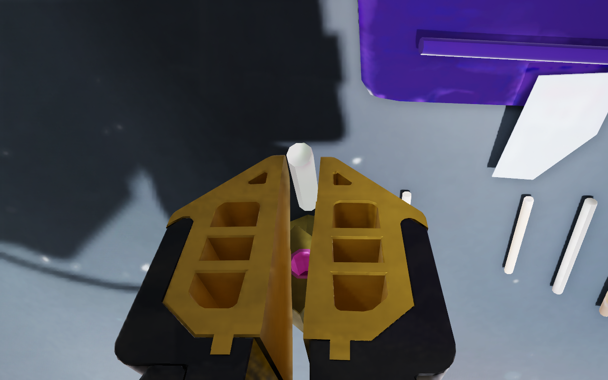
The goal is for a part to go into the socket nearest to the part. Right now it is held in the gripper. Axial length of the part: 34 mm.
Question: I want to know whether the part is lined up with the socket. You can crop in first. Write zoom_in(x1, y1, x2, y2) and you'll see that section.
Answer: zoom_in(230, 100, 430, 300)
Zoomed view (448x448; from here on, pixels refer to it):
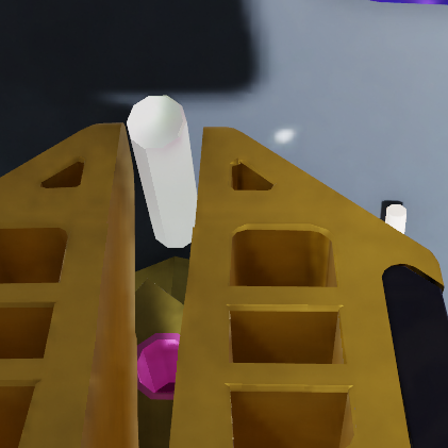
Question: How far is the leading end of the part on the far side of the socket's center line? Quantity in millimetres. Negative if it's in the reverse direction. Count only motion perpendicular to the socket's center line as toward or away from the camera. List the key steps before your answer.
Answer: Leading end at (176, 225), socket at (164, 365)
Gap along the axis ≈ 27.1 mm
Pushed straight in, it lands at (190, 302)
Its miss has a component of 56.1 px away from the camera
Scale that way ≈ 5.87 px/mm
Offset = 56.1 / 5.87 = 9.6 mm
Final answer: +9.6
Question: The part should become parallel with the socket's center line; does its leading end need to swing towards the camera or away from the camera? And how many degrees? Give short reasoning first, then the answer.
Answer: If it were straight, the part would be seen about 28° from end-on
It's seen about 21° from end-on
Its rear end leans 28 - 21 = 7° towards the camera, so its leading end points away from the camera
Final answer: 7° towards
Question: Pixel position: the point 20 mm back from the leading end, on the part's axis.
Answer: (165, 169)
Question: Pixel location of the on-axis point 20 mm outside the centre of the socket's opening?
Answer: (151, 316)
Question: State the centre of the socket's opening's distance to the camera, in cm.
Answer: 18.4 cm
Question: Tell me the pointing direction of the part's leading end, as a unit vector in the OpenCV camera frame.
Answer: [0.08, 0.37, 0.93]
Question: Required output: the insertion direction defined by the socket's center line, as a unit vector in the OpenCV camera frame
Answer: [0.09, 0.47, 0.88]
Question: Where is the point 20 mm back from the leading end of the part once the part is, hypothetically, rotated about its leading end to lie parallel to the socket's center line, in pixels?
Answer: (163, 153)
